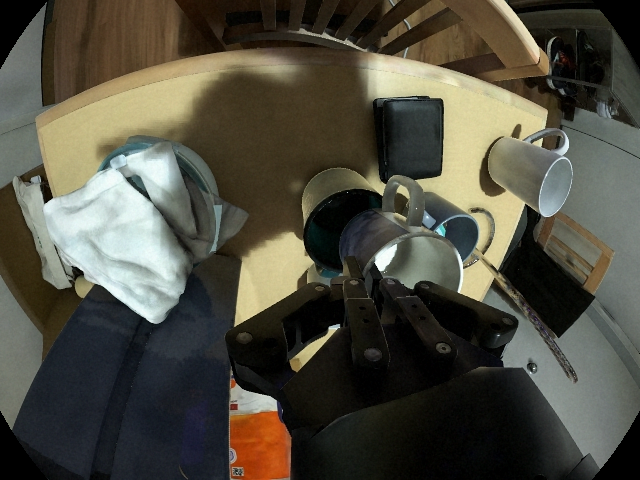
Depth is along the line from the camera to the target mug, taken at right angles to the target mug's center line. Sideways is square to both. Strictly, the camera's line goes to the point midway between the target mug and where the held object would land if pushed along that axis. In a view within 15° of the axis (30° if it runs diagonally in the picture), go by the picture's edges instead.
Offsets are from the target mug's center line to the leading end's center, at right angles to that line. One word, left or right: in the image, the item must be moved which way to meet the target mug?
left
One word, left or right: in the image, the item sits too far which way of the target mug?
right
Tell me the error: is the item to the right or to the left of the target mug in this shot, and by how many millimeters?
To the right, 16.7 millimeters
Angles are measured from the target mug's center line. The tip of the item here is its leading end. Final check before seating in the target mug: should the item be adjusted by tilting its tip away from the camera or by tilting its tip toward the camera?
It should be adjusted by tilting its tip 15° toward the camera.
